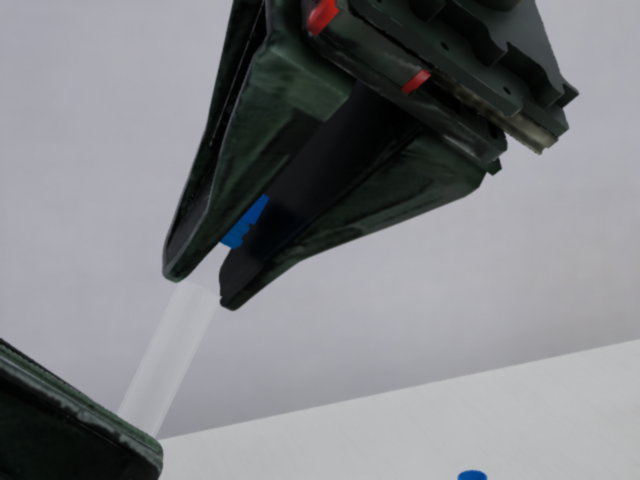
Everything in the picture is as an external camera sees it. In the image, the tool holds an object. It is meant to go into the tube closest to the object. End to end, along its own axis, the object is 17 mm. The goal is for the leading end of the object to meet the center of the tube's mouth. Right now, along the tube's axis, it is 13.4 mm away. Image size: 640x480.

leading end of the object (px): x=219, y=241
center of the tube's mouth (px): x=201, y=287
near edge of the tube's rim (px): x=201, y=287
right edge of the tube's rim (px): x=220, y=296
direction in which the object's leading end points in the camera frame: [-0.47, 0.88, 0.01]
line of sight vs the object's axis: 87°
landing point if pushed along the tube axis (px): x=198, y=286
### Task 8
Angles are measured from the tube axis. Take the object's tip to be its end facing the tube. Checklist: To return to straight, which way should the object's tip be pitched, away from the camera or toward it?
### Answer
The tip should be pitched 7° toward the camera.
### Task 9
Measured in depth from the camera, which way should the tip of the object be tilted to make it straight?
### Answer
Toward the camera
